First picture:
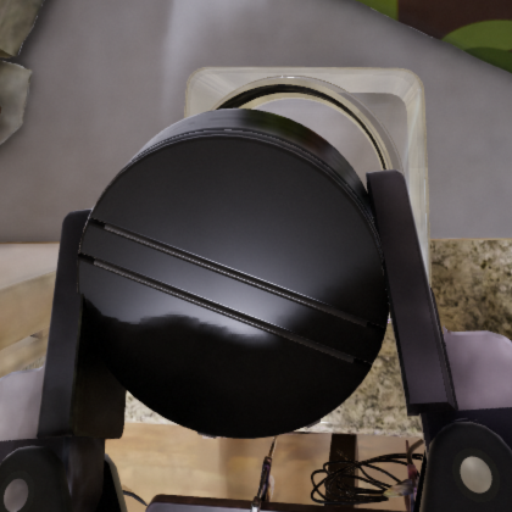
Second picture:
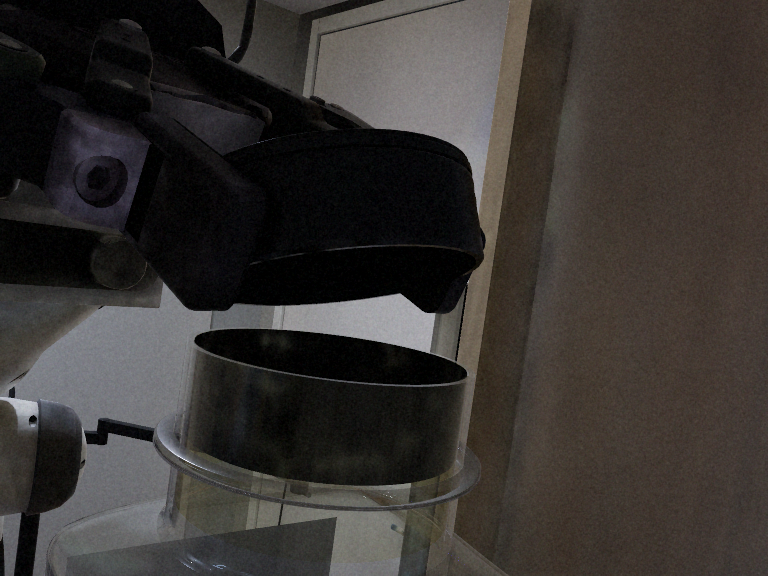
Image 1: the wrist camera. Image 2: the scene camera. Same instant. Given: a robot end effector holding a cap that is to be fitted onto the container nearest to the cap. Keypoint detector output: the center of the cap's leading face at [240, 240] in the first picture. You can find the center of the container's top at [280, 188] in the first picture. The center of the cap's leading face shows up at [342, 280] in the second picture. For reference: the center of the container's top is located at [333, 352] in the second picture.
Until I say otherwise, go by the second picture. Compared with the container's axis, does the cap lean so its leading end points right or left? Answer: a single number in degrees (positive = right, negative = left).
+14
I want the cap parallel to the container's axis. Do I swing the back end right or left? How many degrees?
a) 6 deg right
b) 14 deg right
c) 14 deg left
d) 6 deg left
b
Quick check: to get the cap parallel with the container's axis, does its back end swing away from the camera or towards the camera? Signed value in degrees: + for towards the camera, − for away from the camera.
+14
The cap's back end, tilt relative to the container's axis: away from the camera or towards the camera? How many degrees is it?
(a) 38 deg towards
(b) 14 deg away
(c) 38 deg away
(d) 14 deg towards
b
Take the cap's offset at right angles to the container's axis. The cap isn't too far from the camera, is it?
Yes, it is.
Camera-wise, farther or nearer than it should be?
Farther
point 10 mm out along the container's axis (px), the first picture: [275, 189]
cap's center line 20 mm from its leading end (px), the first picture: [226, 292]
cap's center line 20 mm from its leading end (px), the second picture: [331, 182]
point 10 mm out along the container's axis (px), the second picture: [340, 297]
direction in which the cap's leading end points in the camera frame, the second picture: [0.11, 0.98, -0.17]
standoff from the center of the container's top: 12 mm
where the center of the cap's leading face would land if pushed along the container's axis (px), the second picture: [333, 342]
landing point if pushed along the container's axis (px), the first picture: [251, 234]
